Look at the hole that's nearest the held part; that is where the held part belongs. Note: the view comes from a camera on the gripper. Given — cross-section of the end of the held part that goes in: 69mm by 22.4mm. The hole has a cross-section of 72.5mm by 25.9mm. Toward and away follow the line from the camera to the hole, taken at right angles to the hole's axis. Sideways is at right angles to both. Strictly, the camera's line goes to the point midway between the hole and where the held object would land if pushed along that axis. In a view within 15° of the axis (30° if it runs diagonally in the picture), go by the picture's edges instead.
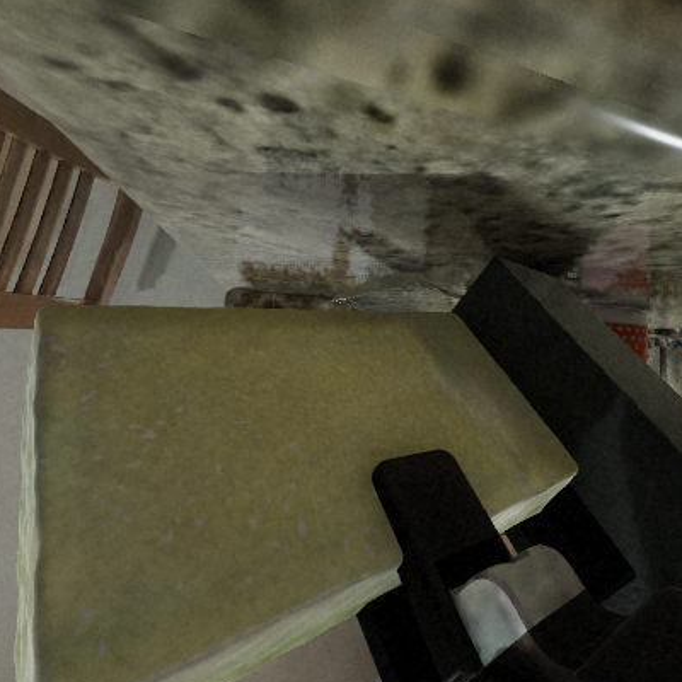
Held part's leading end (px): (494, 401)
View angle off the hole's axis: 32°
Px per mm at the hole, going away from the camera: 2.5
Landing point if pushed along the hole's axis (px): (516, 399)
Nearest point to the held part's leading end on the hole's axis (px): (510, 498)
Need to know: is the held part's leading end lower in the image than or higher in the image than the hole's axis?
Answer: Higher
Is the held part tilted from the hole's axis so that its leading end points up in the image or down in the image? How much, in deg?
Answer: 3° up
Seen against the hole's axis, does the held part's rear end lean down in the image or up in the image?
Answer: Down
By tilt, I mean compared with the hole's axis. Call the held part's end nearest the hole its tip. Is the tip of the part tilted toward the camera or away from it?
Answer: toward
